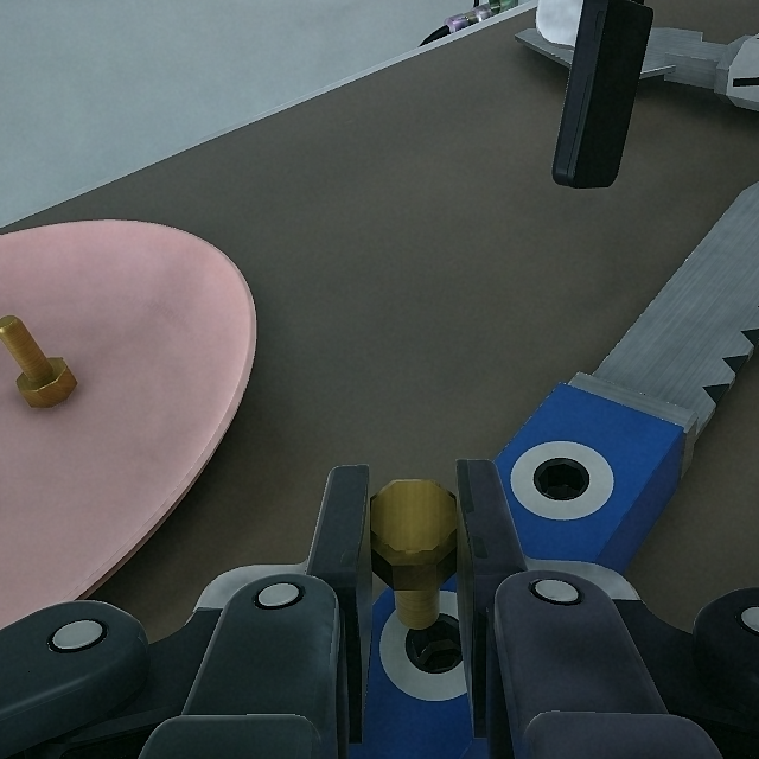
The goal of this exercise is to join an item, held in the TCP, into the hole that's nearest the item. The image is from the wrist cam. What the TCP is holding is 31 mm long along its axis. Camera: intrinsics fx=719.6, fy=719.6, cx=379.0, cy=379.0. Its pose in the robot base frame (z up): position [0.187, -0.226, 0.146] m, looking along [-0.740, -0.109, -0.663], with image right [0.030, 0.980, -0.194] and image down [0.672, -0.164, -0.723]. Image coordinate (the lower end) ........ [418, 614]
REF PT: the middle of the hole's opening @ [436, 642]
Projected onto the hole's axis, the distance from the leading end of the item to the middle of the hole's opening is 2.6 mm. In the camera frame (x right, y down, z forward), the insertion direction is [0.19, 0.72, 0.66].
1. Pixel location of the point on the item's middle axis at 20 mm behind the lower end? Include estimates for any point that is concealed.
[415, 553]
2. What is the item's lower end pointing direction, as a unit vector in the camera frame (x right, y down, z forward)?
[0.06, 0.73, 0.69]
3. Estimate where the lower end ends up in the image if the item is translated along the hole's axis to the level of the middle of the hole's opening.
[420, 621]
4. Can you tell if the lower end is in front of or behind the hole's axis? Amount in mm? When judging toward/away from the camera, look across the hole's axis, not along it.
5 mm behind
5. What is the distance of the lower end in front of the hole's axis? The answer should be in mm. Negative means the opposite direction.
-5
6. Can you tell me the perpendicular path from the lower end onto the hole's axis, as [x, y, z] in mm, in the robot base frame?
[4.4, 2.6, 0.0]
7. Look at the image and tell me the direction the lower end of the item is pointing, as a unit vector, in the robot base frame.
[-0.02, -0.13, -0.99]
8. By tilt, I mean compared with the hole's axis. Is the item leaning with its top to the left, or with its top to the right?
Top to the right
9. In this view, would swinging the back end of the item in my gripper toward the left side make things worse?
No
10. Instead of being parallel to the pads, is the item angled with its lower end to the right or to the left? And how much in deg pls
1 degree right
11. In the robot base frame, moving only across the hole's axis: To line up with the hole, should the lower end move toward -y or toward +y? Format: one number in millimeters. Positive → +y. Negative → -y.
3
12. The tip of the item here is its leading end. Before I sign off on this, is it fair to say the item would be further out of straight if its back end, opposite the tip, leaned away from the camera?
No
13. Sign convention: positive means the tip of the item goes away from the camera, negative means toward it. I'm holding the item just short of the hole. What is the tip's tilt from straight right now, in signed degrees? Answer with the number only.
3
